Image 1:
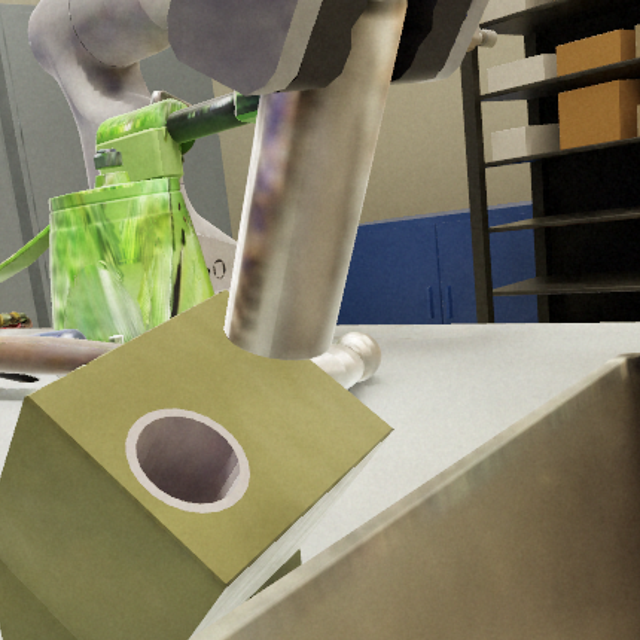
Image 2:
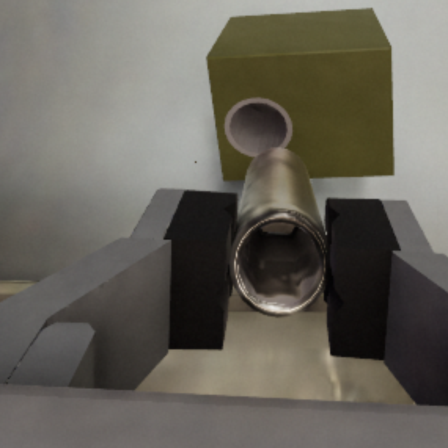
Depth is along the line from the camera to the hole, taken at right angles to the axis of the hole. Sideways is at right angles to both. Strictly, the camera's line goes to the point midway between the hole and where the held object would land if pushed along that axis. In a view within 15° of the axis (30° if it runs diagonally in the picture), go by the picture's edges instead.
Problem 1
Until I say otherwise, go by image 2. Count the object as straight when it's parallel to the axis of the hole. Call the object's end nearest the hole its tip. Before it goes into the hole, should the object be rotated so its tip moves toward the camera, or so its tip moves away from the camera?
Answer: It should be rotated so its tip moves toward the camera.

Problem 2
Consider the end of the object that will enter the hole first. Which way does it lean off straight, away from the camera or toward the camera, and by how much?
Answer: Away from the camera, 22°

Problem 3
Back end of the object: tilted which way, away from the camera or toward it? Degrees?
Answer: Toward the camera, 22°

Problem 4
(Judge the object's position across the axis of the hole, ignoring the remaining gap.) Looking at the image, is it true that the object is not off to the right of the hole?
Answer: No

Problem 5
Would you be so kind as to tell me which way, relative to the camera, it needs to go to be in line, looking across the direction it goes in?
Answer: Away from the camera

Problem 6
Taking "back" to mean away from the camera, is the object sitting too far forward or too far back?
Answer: too far forward

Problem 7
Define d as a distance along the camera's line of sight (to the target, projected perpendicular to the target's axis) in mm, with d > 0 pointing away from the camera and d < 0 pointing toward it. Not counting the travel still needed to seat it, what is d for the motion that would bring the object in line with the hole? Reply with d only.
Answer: 1.4
